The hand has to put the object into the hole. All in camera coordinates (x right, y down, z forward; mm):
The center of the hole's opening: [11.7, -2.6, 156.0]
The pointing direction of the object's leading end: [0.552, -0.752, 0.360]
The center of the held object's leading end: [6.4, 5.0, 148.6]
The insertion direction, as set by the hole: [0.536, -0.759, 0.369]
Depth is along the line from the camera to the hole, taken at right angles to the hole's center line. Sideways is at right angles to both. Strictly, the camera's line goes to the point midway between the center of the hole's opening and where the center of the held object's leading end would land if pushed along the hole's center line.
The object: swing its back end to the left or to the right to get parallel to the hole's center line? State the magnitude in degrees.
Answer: Right, 1°

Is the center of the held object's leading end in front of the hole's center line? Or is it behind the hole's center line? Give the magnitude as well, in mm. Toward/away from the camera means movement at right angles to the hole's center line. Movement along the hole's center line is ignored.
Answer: In front, 3.4 mm

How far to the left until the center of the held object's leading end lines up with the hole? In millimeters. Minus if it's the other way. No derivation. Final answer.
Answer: 0.2
